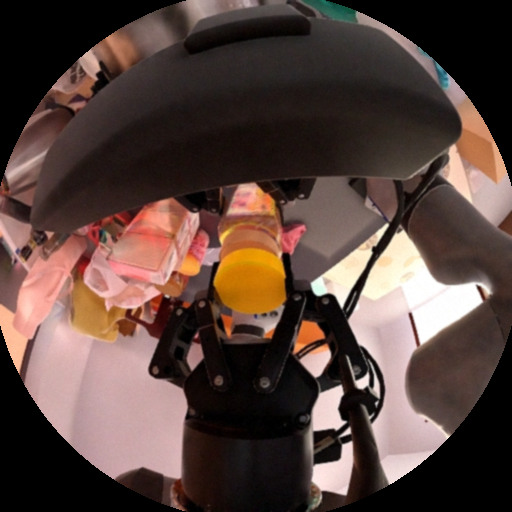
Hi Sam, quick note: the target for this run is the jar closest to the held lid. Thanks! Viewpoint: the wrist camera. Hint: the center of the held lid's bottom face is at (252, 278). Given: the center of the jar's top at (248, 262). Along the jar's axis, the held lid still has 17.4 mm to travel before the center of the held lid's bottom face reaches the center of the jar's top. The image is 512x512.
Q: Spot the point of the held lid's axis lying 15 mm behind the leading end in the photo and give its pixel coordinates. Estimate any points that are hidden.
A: (250, 291)
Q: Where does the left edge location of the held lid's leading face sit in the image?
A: (217, 273)
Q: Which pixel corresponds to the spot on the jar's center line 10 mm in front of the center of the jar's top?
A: (247, 271)
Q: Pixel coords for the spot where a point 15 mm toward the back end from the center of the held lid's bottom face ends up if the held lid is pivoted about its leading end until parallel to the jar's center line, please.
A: (250, 293)
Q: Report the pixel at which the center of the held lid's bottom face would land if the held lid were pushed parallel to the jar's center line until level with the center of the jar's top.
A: (254, 262)
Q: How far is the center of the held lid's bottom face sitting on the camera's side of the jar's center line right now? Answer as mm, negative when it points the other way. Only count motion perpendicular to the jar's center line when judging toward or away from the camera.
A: 1
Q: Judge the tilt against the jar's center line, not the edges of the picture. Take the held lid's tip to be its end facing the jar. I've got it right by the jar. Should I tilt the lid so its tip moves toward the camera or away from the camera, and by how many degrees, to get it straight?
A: Tip toward the camera, 13°
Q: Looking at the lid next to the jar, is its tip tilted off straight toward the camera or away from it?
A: Its tip is tilted off away from the camera.
